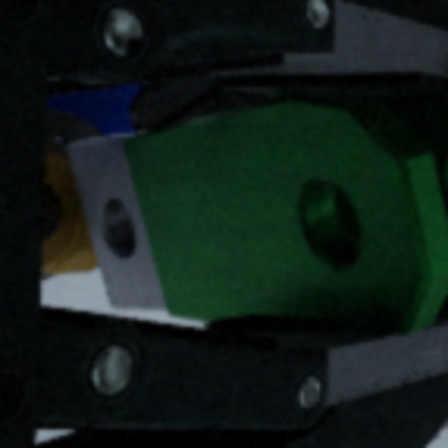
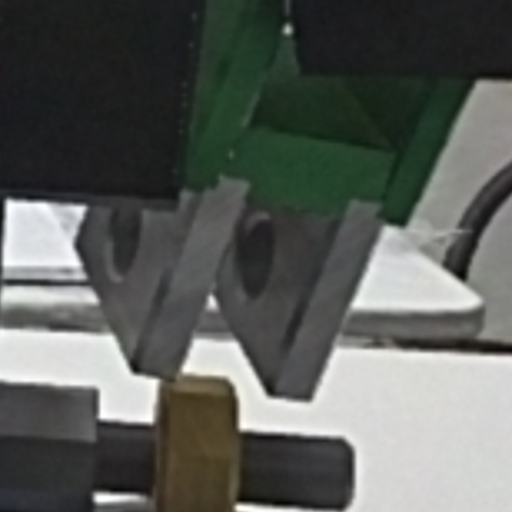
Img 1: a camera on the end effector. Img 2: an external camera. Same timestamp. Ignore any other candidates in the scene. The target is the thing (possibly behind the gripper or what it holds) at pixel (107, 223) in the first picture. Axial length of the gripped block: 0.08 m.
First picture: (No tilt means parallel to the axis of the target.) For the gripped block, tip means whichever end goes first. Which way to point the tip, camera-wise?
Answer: Toward the camera.

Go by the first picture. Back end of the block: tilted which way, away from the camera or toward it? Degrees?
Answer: Toward the camera, 18°

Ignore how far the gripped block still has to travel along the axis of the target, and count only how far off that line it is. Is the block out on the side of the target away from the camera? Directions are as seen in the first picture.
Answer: Yes

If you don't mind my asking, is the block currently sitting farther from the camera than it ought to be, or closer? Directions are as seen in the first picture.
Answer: farther

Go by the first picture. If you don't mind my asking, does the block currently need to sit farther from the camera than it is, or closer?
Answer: closer

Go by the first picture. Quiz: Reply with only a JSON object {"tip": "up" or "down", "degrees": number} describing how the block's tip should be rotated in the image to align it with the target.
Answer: {"tip": "up", "degrees": 9}

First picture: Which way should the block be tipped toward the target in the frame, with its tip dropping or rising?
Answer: rising

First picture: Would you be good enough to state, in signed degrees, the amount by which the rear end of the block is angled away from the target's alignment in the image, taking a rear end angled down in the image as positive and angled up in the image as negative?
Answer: -9°

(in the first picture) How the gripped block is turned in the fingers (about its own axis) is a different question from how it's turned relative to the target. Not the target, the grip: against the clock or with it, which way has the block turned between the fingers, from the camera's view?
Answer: against

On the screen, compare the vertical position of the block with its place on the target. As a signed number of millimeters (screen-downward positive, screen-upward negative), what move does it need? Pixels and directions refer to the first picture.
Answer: +3.8 mm
